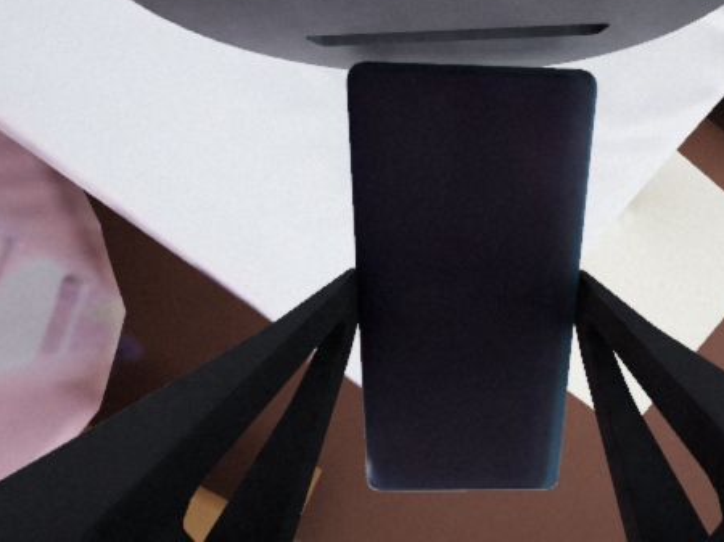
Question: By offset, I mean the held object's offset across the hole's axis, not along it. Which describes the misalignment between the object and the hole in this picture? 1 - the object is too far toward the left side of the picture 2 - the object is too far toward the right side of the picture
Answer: 2
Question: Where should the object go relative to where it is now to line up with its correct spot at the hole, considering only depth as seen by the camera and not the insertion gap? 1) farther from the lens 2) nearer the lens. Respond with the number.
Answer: 2
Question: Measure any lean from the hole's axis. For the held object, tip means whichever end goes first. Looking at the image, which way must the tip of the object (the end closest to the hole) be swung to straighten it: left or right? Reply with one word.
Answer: left
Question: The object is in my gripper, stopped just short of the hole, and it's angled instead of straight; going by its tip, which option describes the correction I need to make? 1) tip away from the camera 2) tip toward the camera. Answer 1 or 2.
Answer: 1
